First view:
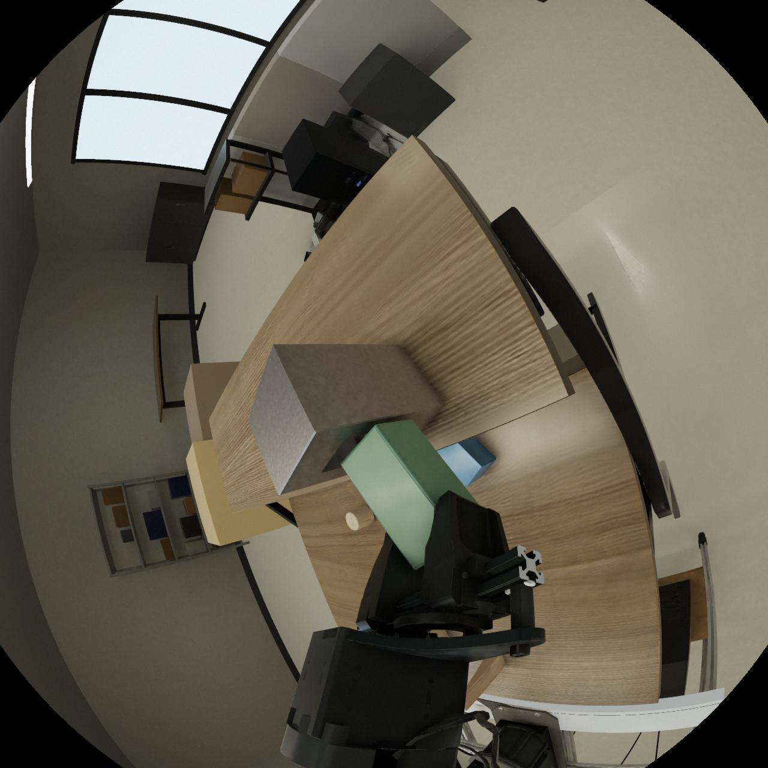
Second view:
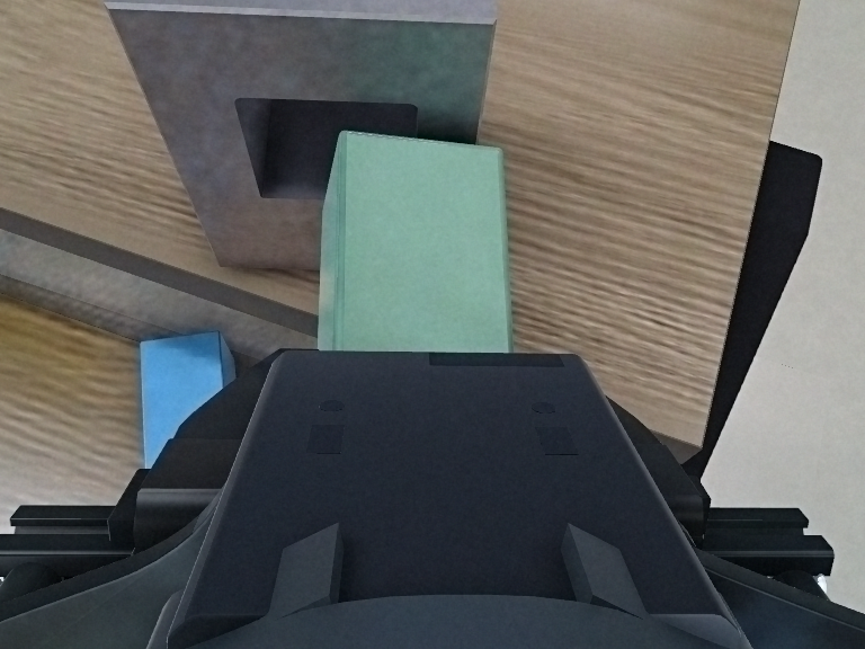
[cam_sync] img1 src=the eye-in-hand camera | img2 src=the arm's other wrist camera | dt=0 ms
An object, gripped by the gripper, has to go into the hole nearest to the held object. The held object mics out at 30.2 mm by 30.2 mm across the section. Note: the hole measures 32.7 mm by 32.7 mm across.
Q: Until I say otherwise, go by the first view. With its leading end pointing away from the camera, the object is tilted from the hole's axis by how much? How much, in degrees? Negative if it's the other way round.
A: -0.6
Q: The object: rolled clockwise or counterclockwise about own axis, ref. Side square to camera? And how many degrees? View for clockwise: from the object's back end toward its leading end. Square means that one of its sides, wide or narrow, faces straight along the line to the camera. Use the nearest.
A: counterclockwise, 34.7°
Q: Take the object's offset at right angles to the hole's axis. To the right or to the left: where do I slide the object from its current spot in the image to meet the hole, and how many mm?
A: To the left, 11 mm
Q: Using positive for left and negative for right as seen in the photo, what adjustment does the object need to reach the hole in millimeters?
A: +11 mm
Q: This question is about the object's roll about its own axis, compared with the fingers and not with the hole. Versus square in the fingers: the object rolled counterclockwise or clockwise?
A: clockwise
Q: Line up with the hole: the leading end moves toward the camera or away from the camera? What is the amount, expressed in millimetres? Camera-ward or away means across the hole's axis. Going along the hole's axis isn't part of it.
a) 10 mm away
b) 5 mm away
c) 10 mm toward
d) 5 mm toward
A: a
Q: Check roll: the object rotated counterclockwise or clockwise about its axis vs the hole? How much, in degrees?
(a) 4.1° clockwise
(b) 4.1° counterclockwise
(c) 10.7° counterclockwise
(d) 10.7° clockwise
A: d
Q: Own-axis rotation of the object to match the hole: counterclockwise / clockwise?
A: counterclockwise
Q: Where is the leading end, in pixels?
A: (376, 440)
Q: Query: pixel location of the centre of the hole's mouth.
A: (357, 450)
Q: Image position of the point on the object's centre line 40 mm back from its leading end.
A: (425, 508)
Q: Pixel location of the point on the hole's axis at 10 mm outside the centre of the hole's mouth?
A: (367, 466)
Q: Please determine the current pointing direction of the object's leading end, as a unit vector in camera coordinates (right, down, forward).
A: [-0.56, -0.71, 0.42]
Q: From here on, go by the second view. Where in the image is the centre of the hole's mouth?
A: (332, 155)
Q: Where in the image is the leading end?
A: (407, 178)
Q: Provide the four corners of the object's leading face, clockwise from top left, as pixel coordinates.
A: (339, 125), (505, 144), (462, 220), (322, 207)
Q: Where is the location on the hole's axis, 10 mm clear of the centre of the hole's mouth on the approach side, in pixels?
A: (328, 199)
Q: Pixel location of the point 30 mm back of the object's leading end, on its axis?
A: (408, 322)
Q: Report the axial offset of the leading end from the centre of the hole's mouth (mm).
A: 4 mm
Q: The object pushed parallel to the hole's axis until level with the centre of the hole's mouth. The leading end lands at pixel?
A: (408, 161)
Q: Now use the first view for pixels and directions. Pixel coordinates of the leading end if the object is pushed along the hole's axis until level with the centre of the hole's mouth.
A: (372, 434)
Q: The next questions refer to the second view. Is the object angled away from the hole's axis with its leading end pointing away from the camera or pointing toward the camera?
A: toward
